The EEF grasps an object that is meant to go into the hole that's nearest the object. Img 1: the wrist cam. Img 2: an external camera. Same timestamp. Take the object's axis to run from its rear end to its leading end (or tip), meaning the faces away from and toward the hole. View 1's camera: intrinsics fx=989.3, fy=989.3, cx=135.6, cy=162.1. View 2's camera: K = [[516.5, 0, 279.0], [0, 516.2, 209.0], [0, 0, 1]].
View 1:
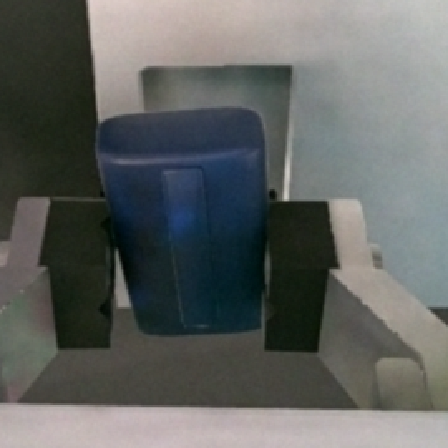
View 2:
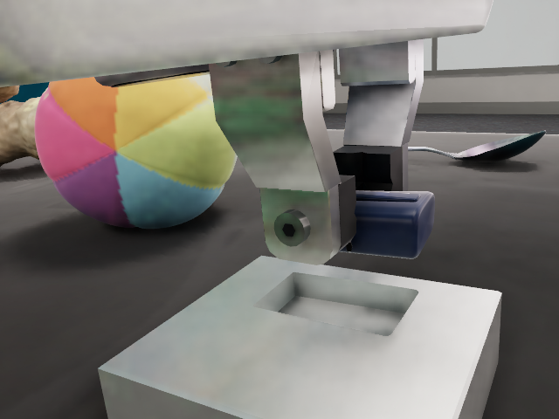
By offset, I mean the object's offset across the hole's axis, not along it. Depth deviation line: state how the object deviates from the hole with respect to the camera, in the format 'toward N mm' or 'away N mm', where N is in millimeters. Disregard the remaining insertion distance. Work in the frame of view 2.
away 2.4 mm
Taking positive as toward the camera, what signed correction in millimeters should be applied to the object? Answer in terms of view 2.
+2.4 mm
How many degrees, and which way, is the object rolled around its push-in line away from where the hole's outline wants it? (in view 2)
4.2° counterclockwise.
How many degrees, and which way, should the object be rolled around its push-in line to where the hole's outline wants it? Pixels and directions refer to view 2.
4.2° clockwise.
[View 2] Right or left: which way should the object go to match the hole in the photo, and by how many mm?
Left, 5.8 mm
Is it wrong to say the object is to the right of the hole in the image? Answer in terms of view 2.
No
